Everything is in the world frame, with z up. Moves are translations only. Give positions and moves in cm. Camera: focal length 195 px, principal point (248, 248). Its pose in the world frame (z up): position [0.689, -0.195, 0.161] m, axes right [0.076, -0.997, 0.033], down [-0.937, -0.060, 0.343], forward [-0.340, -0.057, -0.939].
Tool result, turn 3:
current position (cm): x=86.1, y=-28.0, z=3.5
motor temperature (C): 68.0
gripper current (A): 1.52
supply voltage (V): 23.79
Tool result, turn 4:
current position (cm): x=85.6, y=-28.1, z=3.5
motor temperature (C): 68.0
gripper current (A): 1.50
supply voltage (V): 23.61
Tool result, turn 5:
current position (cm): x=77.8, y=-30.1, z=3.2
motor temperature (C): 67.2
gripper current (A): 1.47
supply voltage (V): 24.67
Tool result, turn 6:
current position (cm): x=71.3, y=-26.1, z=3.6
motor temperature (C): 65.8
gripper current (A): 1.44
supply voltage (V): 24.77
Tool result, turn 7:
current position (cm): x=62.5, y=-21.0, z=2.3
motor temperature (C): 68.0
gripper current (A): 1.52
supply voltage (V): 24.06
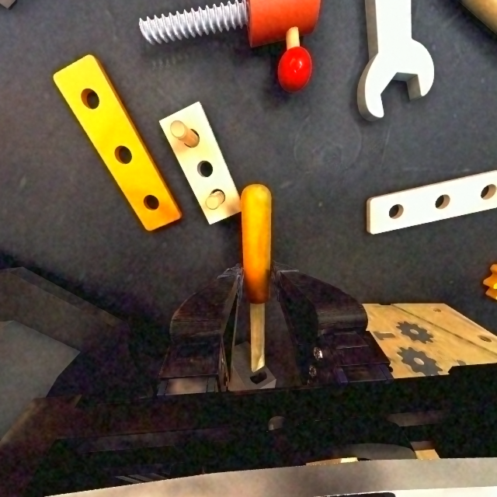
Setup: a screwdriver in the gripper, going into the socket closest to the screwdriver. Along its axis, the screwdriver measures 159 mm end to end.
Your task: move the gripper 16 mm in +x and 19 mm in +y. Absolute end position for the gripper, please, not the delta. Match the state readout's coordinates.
x=64.1, y=-19.1, z=2.3

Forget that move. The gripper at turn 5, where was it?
x=77.8, y=-30.1, z=3.2
